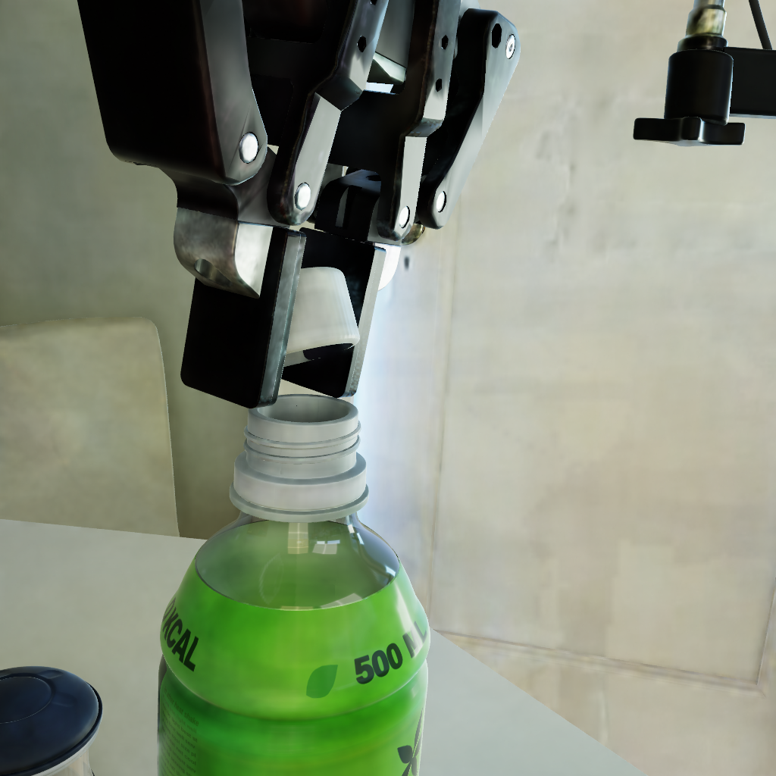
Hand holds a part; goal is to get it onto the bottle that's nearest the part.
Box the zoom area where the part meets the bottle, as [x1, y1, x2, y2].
[170, 230, 400, 460]
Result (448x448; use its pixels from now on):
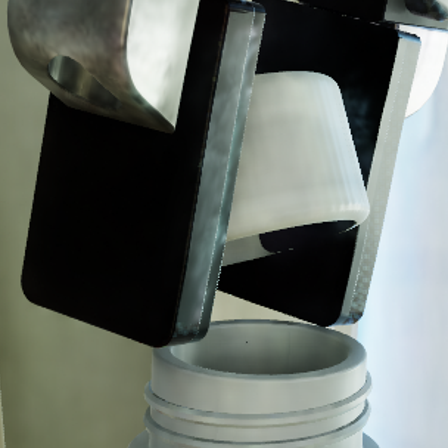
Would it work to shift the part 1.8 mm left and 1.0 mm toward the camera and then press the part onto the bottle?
No. That move goes the wrong way. Swing the part's top 15° right and 19° toward the camera, pivoting on its bottom. Shift the part 1.8 mm right and 1.0 mm toward the camera. Then push it straight on.
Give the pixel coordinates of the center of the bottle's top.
(260, 347)
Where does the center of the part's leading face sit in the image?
(247, 249)
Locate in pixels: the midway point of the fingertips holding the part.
(200, 312)
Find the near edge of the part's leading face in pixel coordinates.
(235, 237)
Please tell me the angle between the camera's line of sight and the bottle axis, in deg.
73
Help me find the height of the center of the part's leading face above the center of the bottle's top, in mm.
11.5
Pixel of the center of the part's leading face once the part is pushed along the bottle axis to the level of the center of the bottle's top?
(245, 344)
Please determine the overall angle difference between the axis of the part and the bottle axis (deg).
24
